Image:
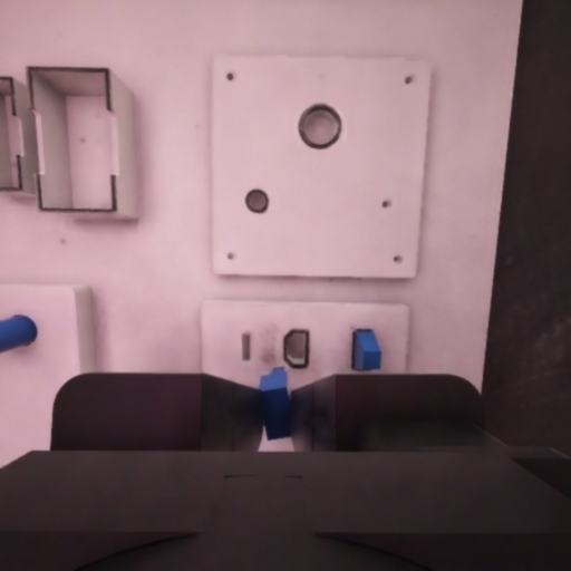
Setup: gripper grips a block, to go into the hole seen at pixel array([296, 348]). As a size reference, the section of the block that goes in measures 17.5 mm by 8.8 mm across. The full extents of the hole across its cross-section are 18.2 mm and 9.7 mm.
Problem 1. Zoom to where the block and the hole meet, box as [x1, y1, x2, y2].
[200, 290, 350, 440]
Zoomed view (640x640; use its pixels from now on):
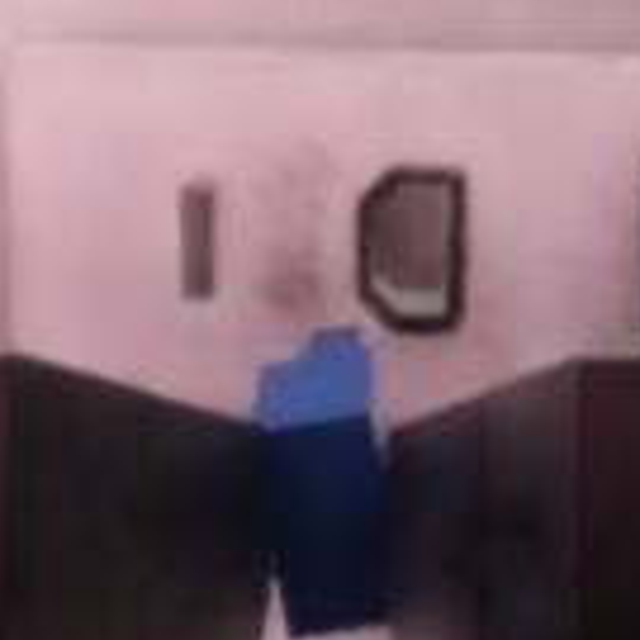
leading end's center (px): (336, 403)
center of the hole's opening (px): (412, 249)
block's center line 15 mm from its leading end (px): (332, 471)
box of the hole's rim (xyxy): [375, 182, 449, 315]
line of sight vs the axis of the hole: 20°
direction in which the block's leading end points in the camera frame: [0.00, -0.10, 1.00]
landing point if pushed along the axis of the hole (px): (341, 325)
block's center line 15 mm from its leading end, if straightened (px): (332, 473)

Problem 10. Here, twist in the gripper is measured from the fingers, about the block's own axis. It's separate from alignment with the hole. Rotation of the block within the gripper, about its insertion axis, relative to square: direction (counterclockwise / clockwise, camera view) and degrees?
counterclockwise, 11°

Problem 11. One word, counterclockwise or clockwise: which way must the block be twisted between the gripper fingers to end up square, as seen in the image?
clockwise

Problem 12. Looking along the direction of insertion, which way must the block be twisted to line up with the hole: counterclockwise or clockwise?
clockwise

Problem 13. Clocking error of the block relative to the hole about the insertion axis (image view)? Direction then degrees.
CCW 11 deg

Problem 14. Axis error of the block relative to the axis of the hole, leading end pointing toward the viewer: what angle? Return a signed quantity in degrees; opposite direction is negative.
-1

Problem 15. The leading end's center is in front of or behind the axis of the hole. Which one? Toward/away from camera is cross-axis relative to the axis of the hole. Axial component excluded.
behind

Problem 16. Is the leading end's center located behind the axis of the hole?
yes
